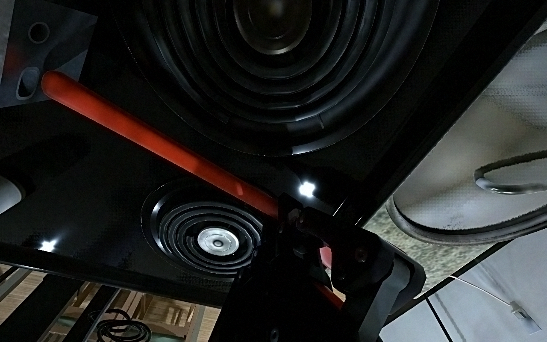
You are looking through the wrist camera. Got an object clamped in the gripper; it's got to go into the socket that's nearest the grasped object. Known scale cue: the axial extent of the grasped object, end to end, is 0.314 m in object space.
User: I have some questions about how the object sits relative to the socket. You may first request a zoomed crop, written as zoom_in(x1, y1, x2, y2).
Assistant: zoom_in(0, 0, 160, 160)
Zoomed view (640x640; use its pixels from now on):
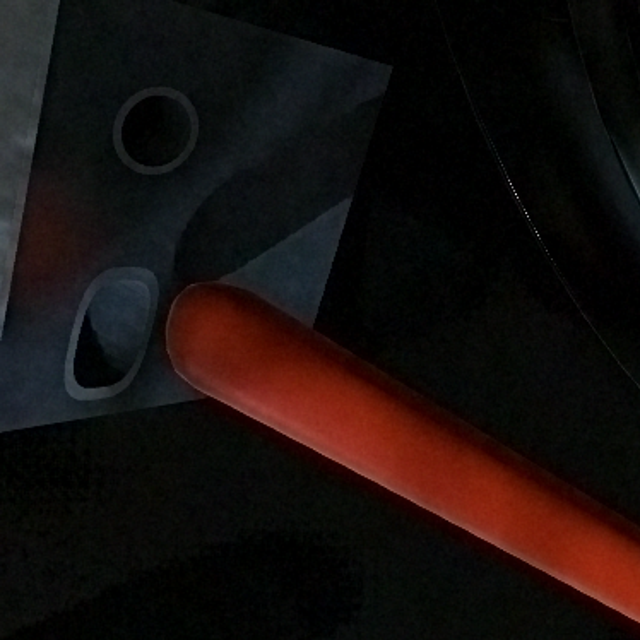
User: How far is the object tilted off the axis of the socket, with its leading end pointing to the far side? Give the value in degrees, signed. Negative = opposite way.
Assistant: +1
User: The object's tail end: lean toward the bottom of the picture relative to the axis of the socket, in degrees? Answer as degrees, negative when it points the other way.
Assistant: +1
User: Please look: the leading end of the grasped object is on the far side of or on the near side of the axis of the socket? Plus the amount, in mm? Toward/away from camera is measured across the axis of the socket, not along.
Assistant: 3 mm to the near side
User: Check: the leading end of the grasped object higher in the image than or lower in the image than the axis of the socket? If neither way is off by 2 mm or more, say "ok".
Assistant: Higher
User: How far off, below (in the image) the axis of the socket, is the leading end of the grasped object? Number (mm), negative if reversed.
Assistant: -7
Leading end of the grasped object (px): (181, 316)
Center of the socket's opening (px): (112, 334)
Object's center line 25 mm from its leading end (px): (360, 417)
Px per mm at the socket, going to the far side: 5.7
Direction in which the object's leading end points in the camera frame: [-0.82, -0.51, -0.28]
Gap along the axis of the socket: 7 mm
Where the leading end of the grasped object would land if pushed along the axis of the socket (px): (128, 287)
